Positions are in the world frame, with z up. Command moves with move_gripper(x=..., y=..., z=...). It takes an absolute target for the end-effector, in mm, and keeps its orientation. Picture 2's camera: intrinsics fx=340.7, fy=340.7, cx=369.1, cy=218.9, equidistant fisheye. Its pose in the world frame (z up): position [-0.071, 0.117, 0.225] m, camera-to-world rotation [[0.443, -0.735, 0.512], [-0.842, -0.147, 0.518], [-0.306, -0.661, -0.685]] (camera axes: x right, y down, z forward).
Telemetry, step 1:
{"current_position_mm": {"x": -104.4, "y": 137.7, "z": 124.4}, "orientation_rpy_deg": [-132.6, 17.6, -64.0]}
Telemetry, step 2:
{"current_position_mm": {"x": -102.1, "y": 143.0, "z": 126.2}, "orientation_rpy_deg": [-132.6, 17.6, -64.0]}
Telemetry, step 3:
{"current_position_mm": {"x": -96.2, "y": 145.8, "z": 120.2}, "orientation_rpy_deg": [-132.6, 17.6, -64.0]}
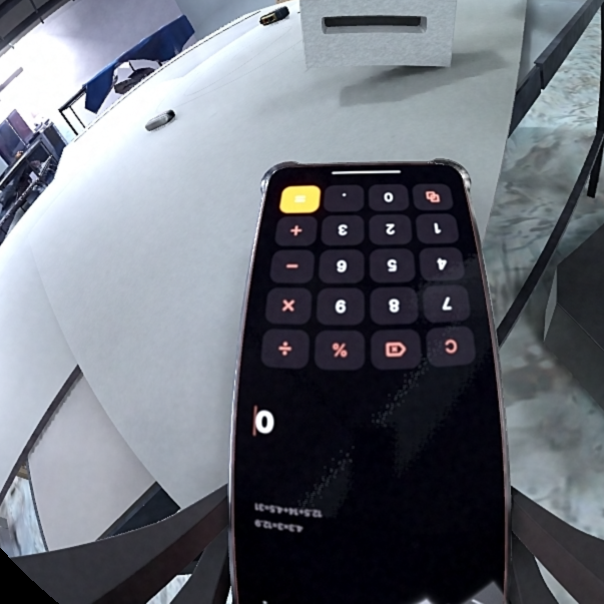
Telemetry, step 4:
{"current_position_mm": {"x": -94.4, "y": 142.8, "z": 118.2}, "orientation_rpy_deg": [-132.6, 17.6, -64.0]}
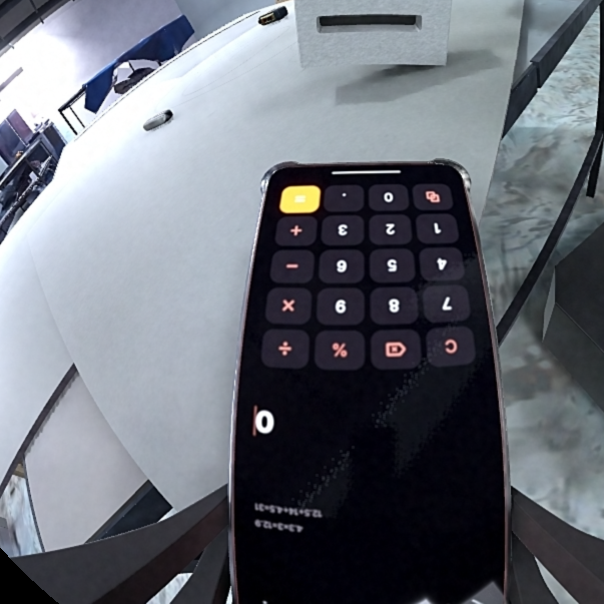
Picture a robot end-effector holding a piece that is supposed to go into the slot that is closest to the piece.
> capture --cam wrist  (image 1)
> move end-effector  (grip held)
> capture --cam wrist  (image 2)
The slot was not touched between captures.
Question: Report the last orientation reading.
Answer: [-132.6, 17.6, -64.0]
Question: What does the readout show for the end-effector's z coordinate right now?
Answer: 118.2
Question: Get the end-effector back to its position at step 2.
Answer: move_gripper(x=-102.1, y=143.0, z=126.2)
